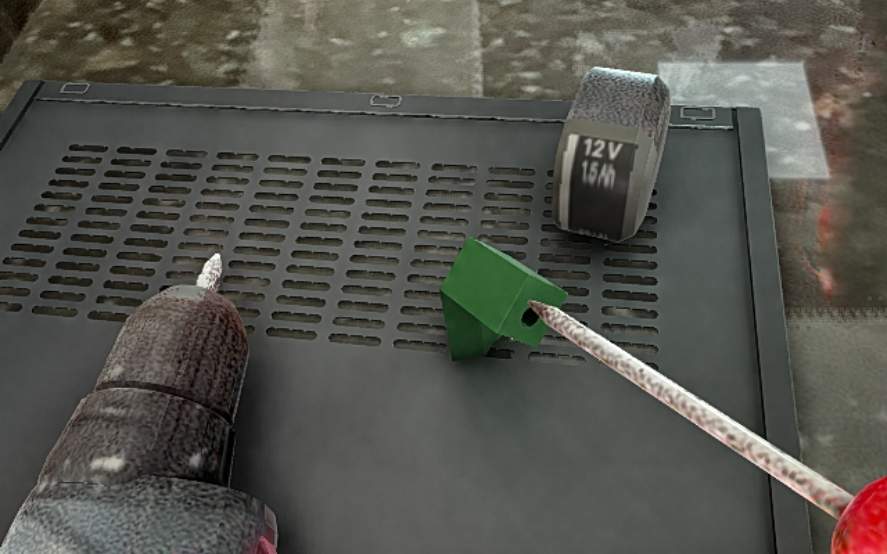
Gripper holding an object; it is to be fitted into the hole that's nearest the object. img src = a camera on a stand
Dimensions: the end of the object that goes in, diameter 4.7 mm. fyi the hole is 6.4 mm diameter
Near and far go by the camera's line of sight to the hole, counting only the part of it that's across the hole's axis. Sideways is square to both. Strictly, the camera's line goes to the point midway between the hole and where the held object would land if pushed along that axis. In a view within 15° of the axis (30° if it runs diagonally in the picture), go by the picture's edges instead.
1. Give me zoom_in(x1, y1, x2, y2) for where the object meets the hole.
zoom_in(450, 240, 600, 390)
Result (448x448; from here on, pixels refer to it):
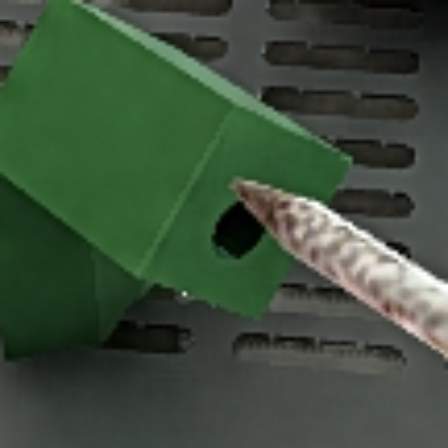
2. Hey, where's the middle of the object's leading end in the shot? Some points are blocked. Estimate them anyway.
(235, 183)
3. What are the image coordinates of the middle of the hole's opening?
(240, 229)
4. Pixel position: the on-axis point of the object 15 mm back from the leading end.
(347, 256)
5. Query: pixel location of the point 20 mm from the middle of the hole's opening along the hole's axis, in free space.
(390, 334)
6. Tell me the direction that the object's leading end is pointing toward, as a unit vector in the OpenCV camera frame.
[-0.52, -0.38, 0.77]
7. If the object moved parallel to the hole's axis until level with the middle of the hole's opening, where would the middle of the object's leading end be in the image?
(205, 163)
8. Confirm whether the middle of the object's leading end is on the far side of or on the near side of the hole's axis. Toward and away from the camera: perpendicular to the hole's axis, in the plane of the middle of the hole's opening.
near side
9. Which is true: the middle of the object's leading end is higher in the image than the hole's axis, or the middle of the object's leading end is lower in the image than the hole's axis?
higher
